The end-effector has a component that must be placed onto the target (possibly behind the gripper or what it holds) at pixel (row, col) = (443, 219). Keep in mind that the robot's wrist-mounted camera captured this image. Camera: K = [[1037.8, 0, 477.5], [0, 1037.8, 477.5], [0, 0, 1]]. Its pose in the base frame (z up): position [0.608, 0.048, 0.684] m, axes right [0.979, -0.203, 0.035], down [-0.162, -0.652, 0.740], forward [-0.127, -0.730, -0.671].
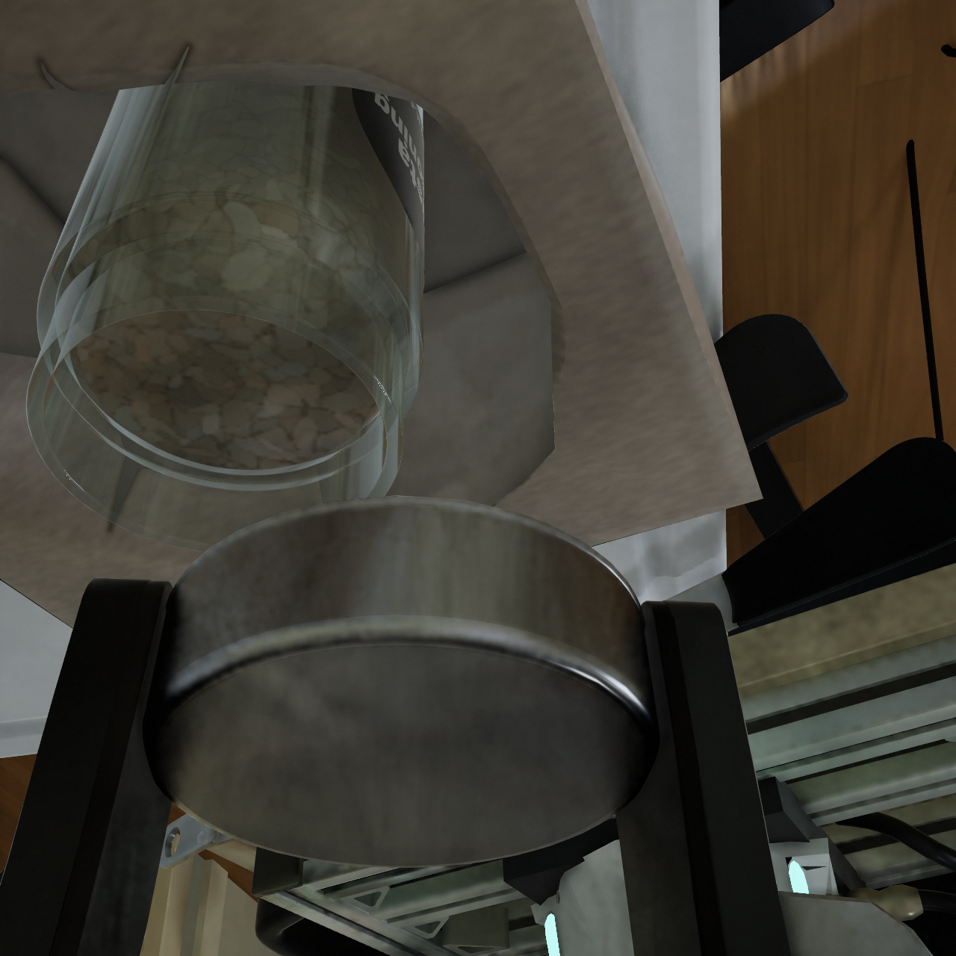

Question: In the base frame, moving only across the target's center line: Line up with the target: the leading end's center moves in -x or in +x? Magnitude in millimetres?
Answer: -x, 18.5 mm
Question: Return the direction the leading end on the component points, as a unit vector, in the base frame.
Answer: [0.02, 0.01, -1.00]
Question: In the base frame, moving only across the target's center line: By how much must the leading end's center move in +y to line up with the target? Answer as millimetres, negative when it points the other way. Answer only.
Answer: 8.4
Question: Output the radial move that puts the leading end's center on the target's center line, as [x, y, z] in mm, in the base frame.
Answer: [-18.5, 8.4, 0.0]
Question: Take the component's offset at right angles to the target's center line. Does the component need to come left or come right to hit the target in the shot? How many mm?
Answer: Left, 20.3 mm
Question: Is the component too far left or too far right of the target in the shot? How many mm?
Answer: Right, 20.3 mm
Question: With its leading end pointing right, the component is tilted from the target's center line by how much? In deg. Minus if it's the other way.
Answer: 1
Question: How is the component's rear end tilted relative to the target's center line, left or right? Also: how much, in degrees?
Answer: Left, 1 degree
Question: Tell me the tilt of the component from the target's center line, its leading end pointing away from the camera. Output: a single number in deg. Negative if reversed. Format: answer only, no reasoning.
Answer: -1
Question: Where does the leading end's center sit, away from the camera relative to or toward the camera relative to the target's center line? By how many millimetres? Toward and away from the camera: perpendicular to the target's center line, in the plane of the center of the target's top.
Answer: Away, 0.8 mm
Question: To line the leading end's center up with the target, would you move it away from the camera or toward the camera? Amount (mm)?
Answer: Toward, 0.8 mm
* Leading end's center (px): [406, 646]
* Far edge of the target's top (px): [219, 556]
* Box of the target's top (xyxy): [24, 297, 404, 557]
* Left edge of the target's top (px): [25, 424]
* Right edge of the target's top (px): [403, 461]
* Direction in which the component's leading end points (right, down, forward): [-0.02, -0.75, 0.66]
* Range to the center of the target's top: 11.3 cm
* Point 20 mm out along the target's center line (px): [190, 598]
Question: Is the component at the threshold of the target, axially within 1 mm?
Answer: No
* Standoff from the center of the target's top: 23.0 mm
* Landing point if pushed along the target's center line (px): [409, 467]
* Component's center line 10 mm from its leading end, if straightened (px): [405, 742]
